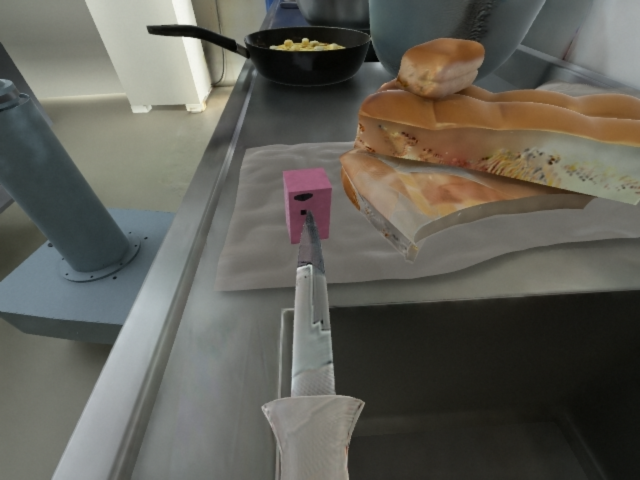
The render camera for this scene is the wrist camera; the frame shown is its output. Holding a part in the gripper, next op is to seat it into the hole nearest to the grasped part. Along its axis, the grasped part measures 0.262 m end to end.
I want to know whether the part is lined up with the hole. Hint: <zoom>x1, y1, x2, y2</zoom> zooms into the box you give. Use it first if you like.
<zoom>250, 170, 350, 270</zoom>
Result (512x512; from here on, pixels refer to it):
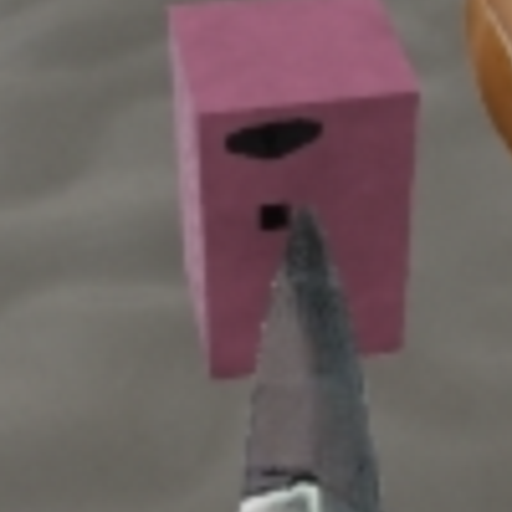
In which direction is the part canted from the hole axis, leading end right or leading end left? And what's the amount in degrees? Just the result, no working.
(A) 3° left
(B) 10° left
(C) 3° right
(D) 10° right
D
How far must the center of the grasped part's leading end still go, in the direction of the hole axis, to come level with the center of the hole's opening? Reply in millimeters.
18.5 mm
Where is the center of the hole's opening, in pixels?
(273, 141)
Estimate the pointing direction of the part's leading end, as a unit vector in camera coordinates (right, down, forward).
[-0.04, -0.64, 0.76]
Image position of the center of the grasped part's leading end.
(306, 210)
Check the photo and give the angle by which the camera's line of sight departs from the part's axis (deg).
34°
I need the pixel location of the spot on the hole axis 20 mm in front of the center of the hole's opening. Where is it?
(297, 217)
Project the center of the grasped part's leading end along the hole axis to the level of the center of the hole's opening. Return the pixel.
(283, 140)
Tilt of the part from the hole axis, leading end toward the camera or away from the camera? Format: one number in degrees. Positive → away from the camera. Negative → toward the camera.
6
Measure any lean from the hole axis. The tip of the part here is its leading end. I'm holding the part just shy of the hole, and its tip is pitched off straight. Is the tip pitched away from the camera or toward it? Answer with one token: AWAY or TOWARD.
AWAY
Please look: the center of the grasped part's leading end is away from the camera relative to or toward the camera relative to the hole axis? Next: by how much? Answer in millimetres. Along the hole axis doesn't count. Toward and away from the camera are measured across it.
away, 0.5 mm
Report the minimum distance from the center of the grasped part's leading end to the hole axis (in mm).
1.6 mm
